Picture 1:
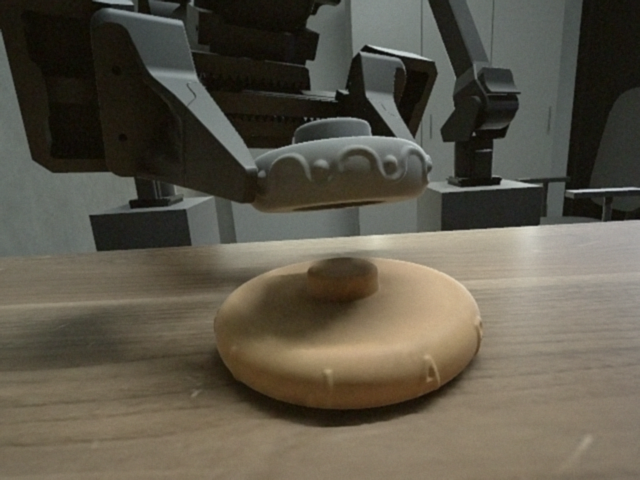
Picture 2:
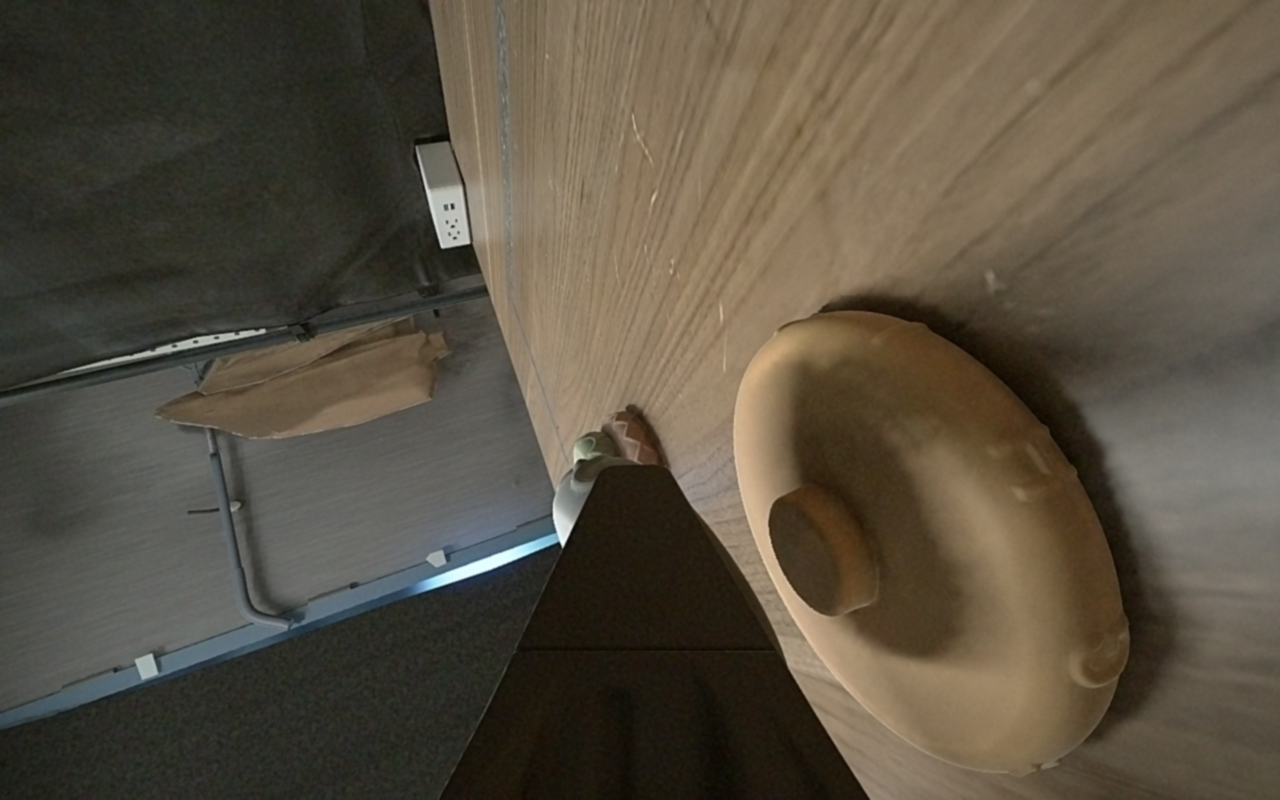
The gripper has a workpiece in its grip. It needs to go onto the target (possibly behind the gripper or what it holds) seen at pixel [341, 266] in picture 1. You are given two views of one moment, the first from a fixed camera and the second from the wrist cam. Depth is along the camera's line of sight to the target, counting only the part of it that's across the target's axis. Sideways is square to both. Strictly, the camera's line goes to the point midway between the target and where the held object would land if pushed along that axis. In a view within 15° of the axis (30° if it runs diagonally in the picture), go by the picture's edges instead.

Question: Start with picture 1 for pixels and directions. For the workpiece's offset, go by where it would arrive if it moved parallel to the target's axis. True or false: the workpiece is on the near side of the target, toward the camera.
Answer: True
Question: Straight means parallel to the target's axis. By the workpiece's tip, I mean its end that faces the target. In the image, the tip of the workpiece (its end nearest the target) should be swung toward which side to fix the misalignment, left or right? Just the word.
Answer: left
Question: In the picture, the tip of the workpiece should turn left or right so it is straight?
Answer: left
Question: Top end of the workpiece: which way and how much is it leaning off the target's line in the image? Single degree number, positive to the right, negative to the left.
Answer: -2.1°
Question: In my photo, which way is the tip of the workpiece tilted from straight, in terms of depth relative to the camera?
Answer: Toward the camera
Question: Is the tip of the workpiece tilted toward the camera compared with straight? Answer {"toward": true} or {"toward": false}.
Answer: {"toward": true}
